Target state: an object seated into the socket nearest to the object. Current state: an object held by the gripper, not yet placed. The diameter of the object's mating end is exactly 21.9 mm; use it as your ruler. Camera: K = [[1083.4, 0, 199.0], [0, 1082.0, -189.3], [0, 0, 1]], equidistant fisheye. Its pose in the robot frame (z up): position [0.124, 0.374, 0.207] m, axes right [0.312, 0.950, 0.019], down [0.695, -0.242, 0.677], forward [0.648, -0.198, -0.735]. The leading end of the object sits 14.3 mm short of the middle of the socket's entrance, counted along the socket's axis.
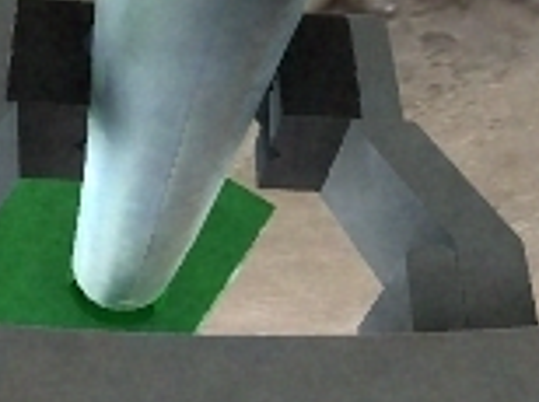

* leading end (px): (122, 262)
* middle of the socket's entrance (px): (118, 280)
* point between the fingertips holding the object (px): (177, 26)
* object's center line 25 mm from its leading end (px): (130, 235)
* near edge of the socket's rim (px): (103, 324)
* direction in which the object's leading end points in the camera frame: [-0.12, 0.59, 0.80]
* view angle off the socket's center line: 23°
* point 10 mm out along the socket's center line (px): (124, 263)
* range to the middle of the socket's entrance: 25.3 cm
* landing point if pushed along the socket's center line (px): (114, 286)
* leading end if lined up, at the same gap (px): (126, 256)
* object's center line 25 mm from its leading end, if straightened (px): (138, 213)
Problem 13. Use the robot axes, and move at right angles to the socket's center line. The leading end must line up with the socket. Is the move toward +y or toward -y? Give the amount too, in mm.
+y, 1 mm
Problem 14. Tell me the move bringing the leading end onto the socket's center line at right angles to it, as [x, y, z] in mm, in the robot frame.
[0.4, 0.7, -1.7]
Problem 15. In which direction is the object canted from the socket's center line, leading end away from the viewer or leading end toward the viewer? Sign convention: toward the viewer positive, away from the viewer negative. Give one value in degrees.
-11
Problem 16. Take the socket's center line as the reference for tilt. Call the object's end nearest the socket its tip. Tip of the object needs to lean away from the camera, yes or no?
No
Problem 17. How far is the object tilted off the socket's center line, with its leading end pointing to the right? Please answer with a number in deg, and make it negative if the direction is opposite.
1
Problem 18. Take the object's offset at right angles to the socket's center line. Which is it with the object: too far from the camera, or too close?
Too close to the camera, 2 mm.
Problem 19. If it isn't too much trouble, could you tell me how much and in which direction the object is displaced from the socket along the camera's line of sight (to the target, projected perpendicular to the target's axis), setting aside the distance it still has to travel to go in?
2 mm toward the camera
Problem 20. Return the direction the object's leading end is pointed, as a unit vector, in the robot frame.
[0.89, -0.42, -0.19]
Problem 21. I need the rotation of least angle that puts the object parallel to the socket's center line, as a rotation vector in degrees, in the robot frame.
[-5, -9, -4]
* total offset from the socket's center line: 2 mm
